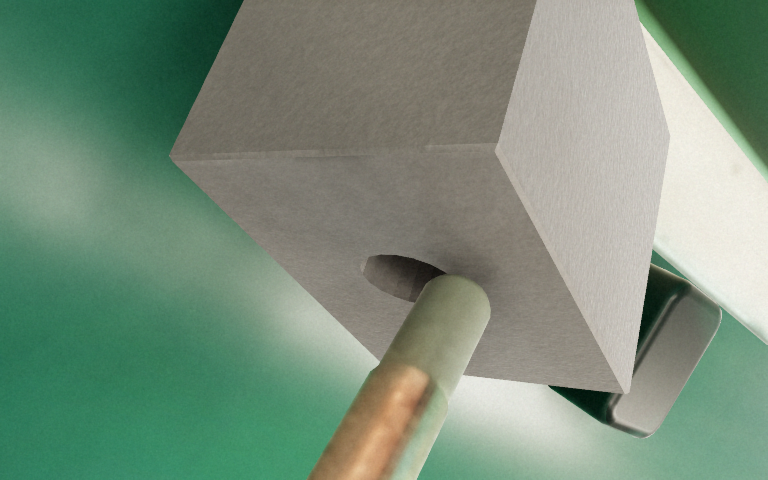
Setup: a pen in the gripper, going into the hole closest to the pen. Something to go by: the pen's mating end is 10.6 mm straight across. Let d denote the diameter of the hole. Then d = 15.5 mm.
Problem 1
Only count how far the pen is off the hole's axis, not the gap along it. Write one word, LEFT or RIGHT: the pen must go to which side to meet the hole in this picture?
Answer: LEFT
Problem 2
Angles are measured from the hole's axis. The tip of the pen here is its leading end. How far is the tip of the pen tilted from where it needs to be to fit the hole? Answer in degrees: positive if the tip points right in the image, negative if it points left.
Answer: +10°
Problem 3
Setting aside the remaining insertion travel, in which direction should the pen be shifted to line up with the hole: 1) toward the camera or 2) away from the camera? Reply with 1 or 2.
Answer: 2
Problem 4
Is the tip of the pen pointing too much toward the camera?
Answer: No
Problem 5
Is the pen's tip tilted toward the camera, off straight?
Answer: No.
